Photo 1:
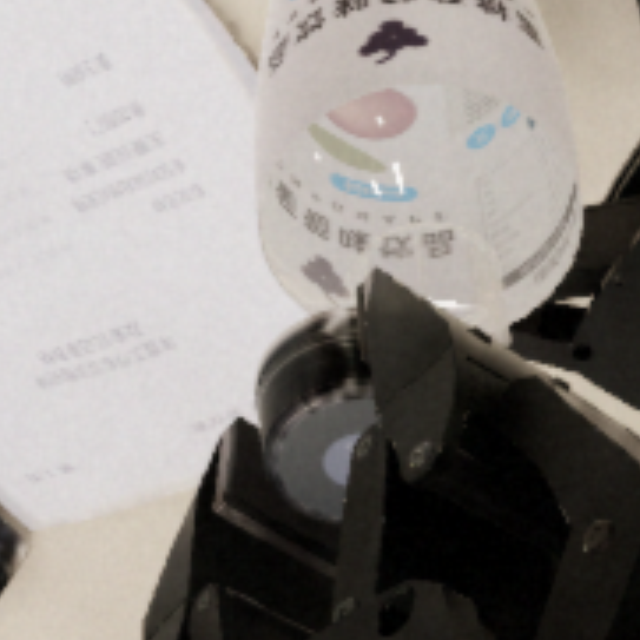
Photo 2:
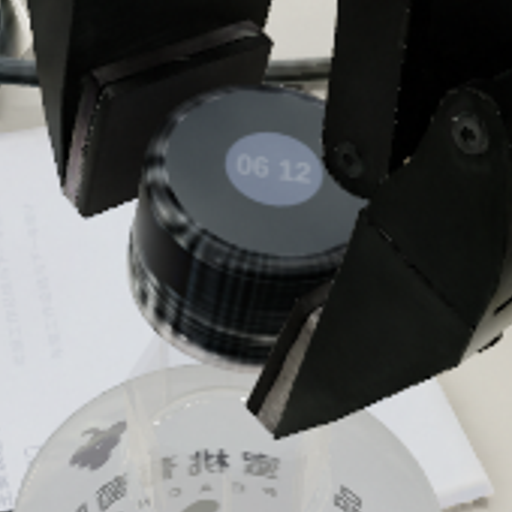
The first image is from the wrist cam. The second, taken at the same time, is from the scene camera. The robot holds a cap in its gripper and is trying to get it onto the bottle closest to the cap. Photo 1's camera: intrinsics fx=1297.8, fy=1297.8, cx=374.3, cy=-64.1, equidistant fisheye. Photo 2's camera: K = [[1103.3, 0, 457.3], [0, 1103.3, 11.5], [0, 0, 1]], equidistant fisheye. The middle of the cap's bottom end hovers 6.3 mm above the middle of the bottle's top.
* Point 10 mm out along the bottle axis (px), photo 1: (438, 395)
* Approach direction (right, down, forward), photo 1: [-0.03, -0.44, 0.90]
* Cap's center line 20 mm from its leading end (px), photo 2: (273, 170)
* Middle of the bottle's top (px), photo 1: (434, 353)
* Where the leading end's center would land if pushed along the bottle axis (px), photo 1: (349, 356)
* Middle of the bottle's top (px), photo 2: (228, 389)

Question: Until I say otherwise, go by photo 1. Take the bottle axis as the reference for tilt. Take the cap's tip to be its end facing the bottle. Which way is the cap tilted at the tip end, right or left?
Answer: Left
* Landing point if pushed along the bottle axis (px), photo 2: (248, 304)
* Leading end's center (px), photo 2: (249, 273)
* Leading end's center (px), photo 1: (350, 381)

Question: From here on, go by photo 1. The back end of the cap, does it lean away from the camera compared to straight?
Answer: No

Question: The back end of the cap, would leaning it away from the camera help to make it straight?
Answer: Yes
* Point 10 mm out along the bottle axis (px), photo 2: (229, 339)
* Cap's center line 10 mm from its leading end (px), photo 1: (355, 419)

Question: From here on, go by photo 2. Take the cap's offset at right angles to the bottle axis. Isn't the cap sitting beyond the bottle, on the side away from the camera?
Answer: Yes
